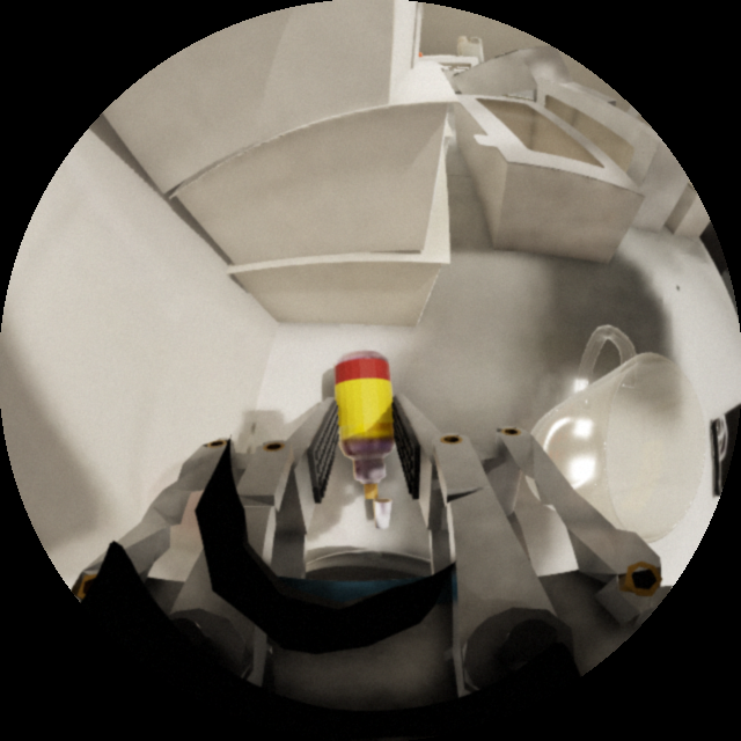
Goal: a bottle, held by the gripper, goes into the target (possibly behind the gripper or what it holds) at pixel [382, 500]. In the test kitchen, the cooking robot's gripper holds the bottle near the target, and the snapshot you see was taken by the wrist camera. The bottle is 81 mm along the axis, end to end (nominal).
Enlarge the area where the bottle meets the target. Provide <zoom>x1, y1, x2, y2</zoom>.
<zoom>320, 430, 440, 550</zoom>
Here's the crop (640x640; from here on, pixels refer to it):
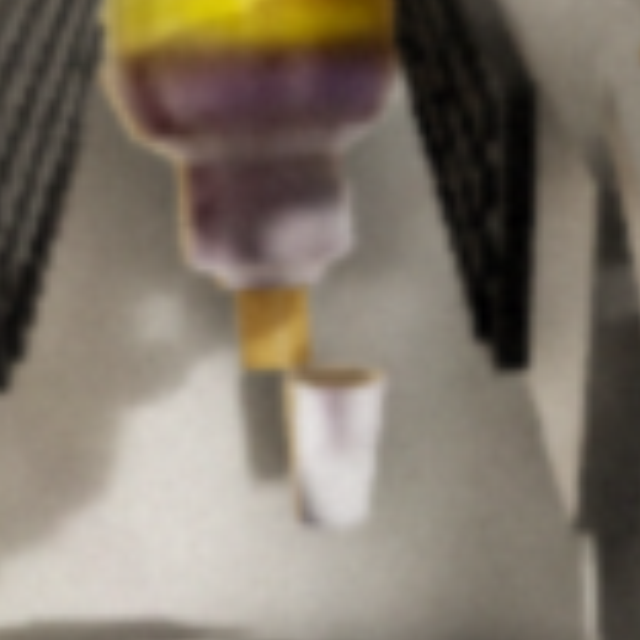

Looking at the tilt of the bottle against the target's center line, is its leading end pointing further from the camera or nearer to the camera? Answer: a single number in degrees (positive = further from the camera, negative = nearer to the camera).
-2

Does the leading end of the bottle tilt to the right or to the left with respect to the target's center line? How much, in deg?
Right, 5 deg

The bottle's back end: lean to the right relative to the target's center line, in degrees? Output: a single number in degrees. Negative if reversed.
-5

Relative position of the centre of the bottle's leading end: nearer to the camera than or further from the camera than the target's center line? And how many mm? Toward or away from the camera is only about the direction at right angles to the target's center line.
Unclear from this view: probably between 9 mm nearer and 3 mm further. A closer look or another angle would help.

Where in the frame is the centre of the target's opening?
(334, 376)

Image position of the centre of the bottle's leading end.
(277, 362)

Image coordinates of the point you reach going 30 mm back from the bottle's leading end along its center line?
(254, 81)

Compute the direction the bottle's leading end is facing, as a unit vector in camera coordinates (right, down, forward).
[0.08, 0.95, -0.29]

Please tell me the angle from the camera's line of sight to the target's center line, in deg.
76 deg

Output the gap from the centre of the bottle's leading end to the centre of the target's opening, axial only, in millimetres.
2 mm

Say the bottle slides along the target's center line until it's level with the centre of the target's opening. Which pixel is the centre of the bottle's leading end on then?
(277, 384)
